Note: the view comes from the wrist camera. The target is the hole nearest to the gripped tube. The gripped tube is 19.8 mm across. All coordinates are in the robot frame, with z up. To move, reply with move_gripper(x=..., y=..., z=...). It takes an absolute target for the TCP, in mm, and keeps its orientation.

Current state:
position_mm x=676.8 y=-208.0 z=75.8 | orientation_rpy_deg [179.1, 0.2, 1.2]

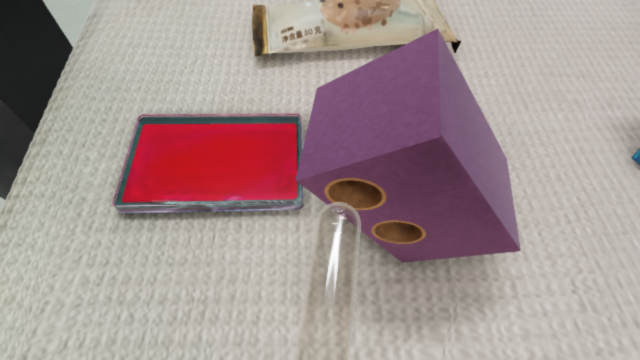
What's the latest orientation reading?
[179.1, 0.2, 1.2]
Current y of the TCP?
-208.0 mm
